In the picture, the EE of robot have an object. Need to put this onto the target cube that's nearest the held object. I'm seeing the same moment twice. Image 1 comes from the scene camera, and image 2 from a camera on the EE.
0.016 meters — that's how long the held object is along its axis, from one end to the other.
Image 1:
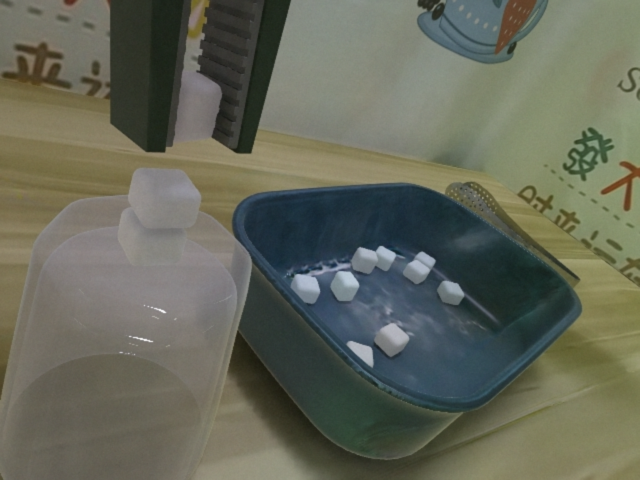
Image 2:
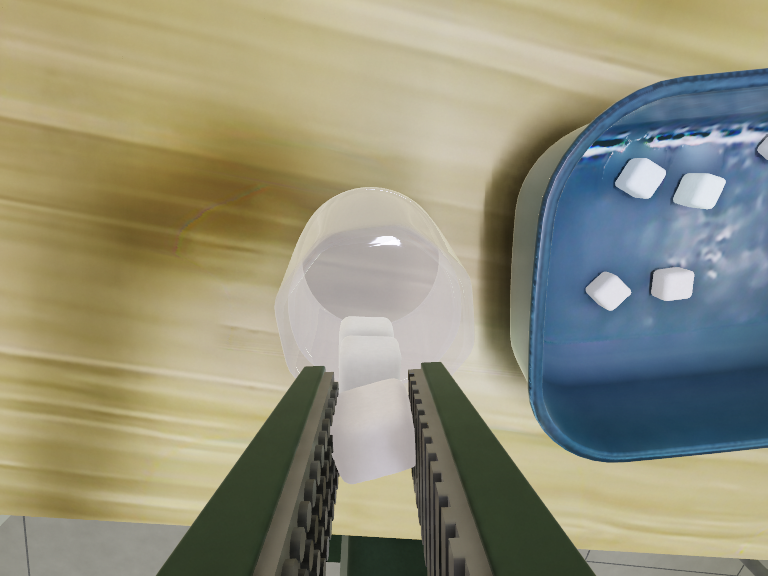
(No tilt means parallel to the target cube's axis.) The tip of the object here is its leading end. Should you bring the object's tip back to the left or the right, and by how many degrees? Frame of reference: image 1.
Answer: The left, 2°
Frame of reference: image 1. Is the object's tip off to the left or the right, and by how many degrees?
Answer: The right, 2°
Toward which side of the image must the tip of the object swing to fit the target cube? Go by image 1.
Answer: Left
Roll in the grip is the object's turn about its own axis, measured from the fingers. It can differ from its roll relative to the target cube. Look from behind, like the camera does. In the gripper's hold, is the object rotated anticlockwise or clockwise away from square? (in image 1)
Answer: It's rotated anticlockwise by 15 degrees.
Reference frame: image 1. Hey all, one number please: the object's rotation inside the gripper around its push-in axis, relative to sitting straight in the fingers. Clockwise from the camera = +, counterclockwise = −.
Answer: -15°
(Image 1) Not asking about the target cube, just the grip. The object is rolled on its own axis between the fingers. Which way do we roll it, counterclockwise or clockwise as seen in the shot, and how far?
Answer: Clockwise, 15°
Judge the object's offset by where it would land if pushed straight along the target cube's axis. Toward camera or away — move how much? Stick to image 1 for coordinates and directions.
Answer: 2.2 mm toward the camera.
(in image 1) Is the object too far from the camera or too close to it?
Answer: Too far from the camera, by 2.2 mm.
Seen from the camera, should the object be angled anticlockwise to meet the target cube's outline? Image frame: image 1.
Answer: No
